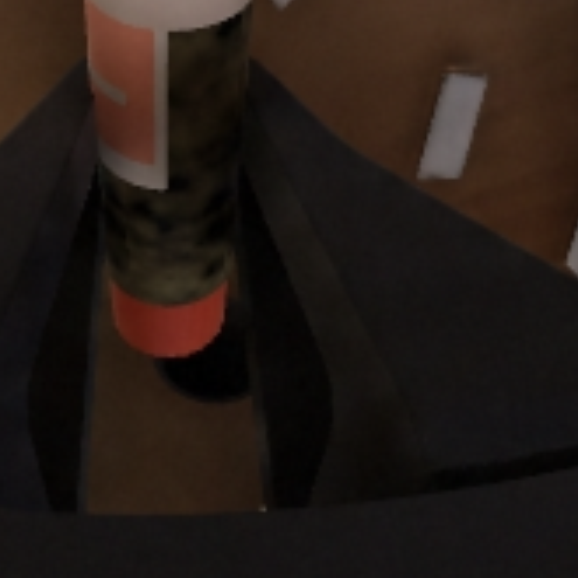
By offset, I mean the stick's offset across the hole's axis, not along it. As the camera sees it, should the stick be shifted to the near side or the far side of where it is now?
the far side
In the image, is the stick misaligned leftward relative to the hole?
Yes
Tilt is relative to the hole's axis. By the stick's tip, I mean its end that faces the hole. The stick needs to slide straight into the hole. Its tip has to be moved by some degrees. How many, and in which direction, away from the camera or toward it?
4 degrees, away from the camera.
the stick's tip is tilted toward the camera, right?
yes
